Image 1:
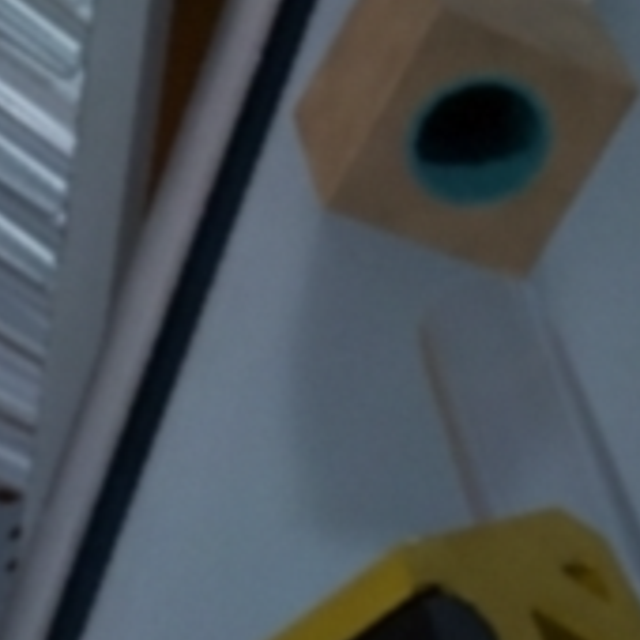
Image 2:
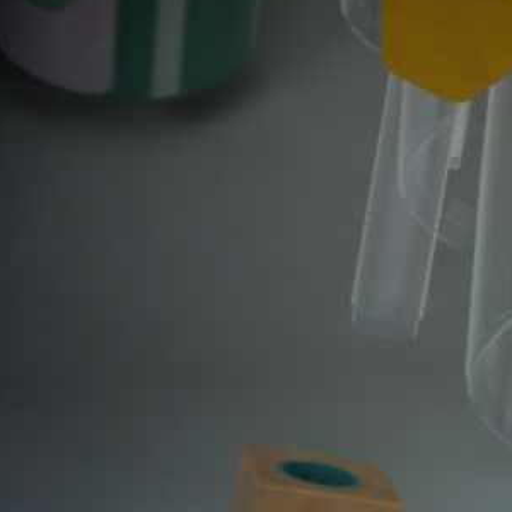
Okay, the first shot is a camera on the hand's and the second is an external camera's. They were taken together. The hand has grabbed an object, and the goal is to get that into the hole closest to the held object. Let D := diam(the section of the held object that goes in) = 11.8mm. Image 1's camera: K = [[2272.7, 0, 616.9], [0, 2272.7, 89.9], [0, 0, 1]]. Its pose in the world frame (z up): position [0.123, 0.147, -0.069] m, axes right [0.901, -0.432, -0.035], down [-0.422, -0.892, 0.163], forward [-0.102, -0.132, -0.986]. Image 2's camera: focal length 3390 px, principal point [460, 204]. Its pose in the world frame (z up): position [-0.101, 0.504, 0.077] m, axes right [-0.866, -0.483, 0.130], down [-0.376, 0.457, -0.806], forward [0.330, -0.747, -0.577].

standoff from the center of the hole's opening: 26.6 mm
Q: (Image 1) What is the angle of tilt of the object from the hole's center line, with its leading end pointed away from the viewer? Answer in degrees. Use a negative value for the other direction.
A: 4
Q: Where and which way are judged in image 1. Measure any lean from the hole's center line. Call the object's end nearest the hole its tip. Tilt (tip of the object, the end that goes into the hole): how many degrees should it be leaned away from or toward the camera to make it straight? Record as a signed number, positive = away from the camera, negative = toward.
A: -4°
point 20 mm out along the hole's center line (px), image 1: [526, 248]
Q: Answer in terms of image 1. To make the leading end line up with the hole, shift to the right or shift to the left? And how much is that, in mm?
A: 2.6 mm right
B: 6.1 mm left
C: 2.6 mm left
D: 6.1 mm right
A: D
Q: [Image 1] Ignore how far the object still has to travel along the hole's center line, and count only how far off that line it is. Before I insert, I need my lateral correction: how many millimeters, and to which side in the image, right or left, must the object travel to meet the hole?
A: 6.1 mm, right
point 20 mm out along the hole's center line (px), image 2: [342, 357]
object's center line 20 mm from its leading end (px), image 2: [403, 211]
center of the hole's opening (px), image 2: [319, 474]
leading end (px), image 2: [383, 328]
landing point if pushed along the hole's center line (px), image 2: [351, 484]
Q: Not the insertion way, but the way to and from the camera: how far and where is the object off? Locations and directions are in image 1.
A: 0.7 mm too far from the camera
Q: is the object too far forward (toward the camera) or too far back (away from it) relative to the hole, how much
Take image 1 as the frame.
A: too far back, 0.7 mm
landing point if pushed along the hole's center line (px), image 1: [423, 171]
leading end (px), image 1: [481, 321]
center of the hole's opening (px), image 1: [479, 141]
